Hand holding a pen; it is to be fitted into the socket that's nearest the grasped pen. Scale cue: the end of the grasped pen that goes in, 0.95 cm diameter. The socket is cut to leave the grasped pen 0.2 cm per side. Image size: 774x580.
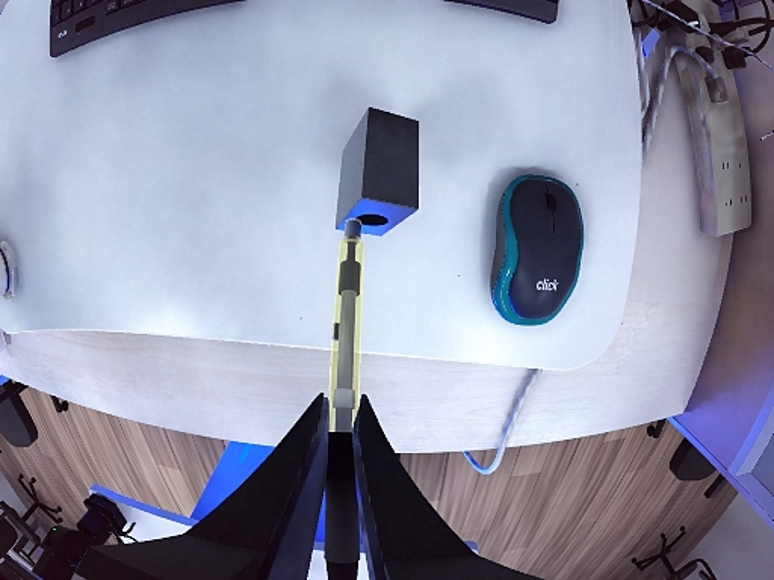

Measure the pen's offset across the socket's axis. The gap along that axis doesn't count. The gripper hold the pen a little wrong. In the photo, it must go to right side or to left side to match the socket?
Right side

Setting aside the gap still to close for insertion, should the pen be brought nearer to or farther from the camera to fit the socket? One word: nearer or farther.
farther

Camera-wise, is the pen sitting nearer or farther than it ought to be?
nearer

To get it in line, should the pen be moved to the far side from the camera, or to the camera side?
To the far side from the camera, 5 mm.

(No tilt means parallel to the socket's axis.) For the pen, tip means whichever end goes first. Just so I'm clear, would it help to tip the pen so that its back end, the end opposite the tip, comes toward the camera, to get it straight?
No

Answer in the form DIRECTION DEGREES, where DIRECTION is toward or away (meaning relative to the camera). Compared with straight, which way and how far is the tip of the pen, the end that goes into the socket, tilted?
away 18

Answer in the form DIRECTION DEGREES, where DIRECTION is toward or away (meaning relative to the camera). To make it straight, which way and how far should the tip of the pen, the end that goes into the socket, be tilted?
toward 18
